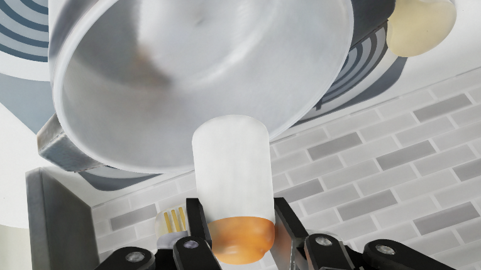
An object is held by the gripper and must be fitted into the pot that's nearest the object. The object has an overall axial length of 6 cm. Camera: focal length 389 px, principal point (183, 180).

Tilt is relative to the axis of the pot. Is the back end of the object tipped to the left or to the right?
left
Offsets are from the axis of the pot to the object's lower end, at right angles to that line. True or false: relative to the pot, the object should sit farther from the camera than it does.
False
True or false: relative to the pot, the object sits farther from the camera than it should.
True
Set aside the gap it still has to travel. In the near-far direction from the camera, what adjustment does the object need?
Move it nearer the camera.
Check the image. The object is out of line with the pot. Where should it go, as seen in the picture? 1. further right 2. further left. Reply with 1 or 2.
2
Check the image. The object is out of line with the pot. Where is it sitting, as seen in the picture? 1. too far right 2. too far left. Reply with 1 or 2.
1
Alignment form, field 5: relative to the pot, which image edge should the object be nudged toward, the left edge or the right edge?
Left edge
